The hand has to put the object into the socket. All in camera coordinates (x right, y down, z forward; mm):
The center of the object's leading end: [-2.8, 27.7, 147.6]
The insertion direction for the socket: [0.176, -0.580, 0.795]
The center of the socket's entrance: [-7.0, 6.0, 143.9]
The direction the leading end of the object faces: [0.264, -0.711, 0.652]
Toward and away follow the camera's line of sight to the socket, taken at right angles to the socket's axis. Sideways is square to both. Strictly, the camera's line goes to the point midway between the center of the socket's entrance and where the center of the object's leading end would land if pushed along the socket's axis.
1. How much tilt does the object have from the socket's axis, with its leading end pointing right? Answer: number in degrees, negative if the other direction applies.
2.7

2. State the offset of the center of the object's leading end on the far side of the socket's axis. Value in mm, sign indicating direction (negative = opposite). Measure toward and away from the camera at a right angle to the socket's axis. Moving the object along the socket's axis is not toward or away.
17.7

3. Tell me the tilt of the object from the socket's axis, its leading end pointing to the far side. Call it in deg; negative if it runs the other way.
-11.9

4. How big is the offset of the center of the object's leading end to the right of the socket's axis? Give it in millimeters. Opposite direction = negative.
10.3
